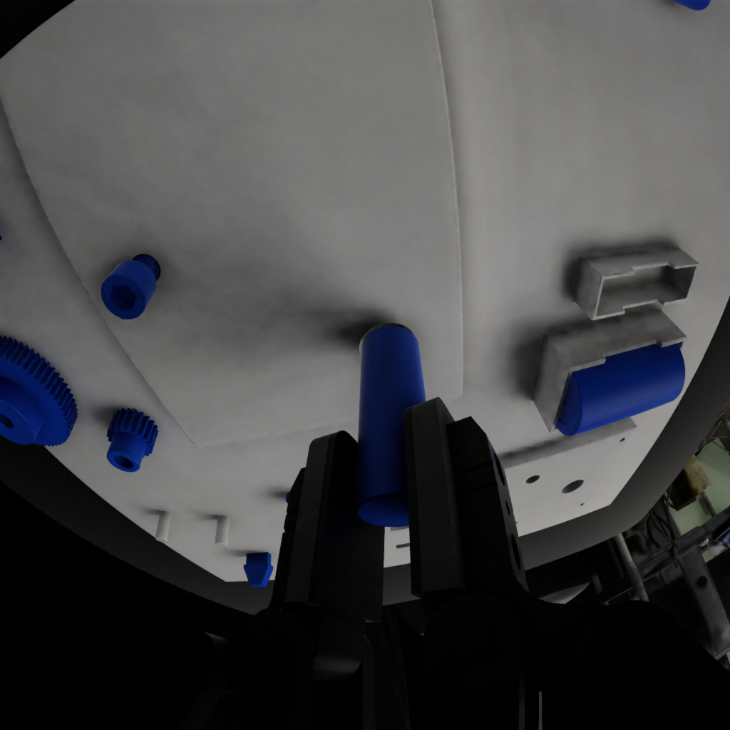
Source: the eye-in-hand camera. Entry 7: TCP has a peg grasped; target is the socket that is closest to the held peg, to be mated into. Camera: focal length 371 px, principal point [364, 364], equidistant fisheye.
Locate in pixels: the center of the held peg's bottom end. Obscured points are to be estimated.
[390, 347]

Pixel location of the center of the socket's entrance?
[387, 346]

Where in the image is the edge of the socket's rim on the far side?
[392, 366]

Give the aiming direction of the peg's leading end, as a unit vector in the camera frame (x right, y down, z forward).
[0.02, -0.69, 0.73]

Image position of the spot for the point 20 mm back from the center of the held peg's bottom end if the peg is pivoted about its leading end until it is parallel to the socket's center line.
[403, 400]

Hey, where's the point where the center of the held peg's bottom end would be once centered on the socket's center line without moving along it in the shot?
[390, 358]

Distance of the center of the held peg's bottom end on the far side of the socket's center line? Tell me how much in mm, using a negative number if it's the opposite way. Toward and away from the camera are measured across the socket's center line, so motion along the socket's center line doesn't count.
-4.1

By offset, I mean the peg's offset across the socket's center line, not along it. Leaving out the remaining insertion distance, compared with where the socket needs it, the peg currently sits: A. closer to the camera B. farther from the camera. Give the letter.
A

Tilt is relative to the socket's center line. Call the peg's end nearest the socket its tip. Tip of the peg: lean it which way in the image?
Left
